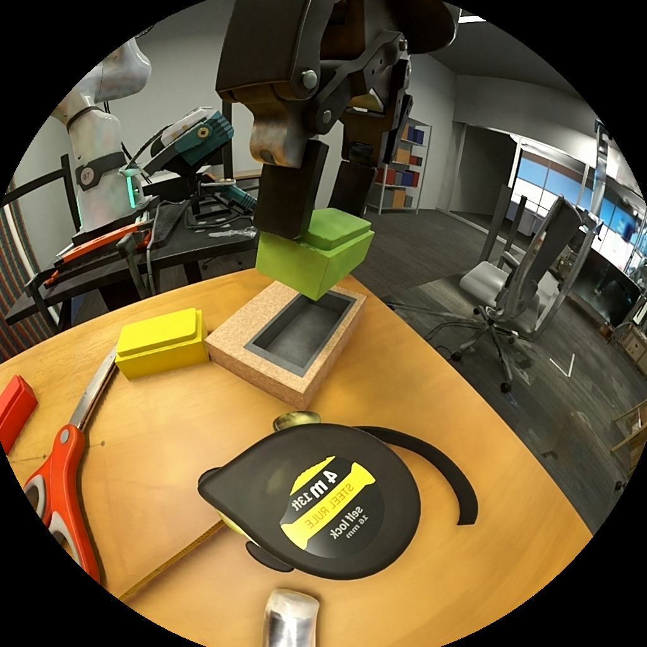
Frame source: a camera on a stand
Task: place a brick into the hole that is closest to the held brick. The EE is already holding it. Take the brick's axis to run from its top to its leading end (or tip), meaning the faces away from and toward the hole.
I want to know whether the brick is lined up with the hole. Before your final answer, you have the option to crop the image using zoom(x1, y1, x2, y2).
zoom(160, 130, 430, 400)
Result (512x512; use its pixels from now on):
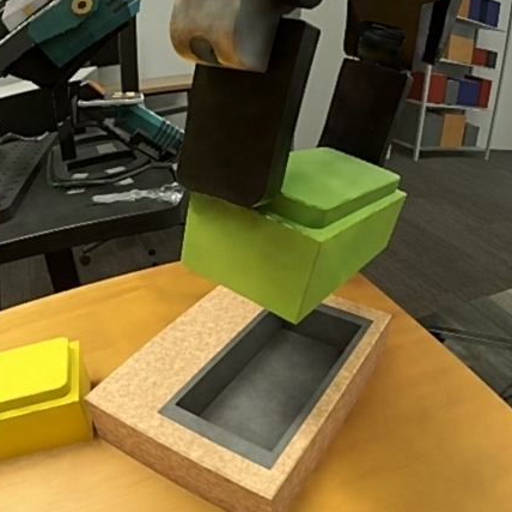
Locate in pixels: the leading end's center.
(300, 252)
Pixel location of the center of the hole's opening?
(277, 360)
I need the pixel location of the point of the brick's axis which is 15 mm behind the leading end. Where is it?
(315, 202)
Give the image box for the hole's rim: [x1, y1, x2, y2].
[173, 298, 362, 452]
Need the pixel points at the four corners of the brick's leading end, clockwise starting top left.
(179, 264), (303, 209), (386, 247), (295, 324)
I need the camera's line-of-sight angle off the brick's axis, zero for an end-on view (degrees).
65.9
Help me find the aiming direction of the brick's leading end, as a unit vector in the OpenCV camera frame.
[-0.27, 0.75, 0.61]
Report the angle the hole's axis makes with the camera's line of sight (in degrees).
49.1
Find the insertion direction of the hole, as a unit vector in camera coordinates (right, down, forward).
[-0.06, 0.75, 0.66]
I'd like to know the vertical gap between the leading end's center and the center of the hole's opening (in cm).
3.90
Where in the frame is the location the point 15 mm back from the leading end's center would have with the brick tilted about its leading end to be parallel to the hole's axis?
(303, 201)
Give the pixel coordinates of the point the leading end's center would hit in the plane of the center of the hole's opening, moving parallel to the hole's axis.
(294, 360)
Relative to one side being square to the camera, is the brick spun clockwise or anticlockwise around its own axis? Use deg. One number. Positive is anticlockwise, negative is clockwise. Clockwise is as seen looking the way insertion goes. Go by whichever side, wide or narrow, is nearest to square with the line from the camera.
-21.0
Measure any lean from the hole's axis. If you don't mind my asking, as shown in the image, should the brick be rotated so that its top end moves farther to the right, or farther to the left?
Its top end should move 12.2° farther to the left.
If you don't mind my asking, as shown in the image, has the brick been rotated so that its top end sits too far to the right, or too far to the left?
Its top end sits 12.2° too far to the right.
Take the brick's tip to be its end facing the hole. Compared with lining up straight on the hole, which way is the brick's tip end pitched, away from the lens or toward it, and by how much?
Toward the lens, 2.0°
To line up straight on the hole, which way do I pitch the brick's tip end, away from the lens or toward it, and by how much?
Away from the lens, 2.0°
